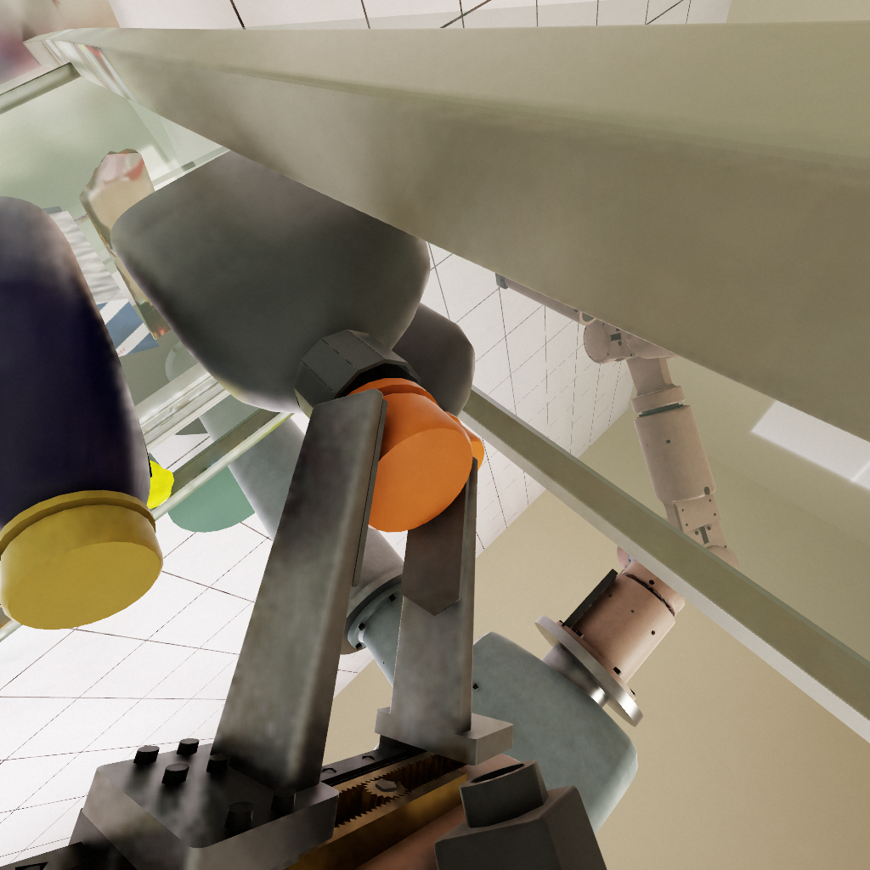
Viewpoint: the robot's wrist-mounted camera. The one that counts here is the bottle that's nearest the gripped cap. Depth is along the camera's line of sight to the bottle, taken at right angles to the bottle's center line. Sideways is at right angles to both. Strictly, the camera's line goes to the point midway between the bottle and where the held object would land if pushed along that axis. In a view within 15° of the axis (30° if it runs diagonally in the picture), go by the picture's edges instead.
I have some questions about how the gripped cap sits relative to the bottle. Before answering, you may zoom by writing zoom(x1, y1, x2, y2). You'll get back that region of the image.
zoom(270, 300, 510, 540)
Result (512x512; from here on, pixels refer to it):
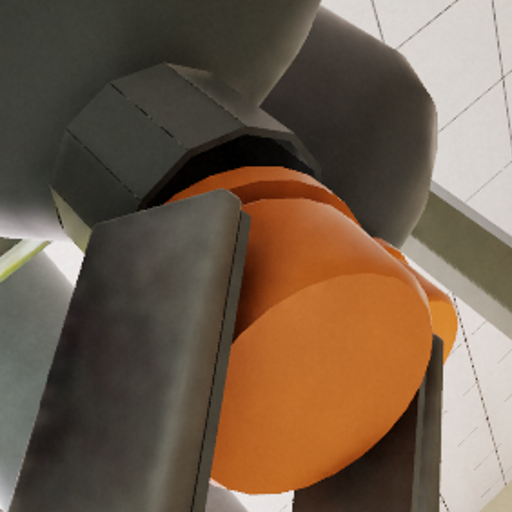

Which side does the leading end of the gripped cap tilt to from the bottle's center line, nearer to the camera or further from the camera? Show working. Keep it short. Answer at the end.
If it were straight, the gripped cap would be seen about 51° from end-on
It's seen about 43° from end-on
Its tail end leans 51 - 43 = 8° nearer to the camera, so its leading end points further from the camera
So: further

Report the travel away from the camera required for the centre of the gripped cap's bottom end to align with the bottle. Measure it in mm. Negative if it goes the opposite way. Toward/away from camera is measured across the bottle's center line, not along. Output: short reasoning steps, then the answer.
Leading end at (236, 289), bottle at (229, 235)
Gap along the axis ≈ 5.2 mm
Pushed straight on, it lands at (219, 273)
Its miss has a component of 19.0 px further from the camera
Scale that way ≈ 3.94 px/mm
Offset = 19.0 / 3.94 = 4.8 mm
So: -4.8

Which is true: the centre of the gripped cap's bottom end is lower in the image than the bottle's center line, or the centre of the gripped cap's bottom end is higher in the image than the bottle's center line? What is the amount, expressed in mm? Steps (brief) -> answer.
Leading end at (236, 289), bottle at (229, 235)
Gap along the axis ≈ 5.2 mm
Pushed straight on, it lands at (219, 273)
Its miss has a component of 33.9 px toward the bottom of the picture
Scale that way ≈ 5.91 px/mm
Offset = 33.9 / 5.91 = 5.7 mm
So: lower, 5.7 mm
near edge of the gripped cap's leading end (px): (153, 212)
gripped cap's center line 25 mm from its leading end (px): (310, 377)
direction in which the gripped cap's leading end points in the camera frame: [-0.53, -0.52, 0.67]
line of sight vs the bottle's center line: 48 deg
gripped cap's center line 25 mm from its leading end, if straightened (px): (328, 378)
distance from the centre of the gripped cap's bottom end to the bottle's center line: 7.5 mm
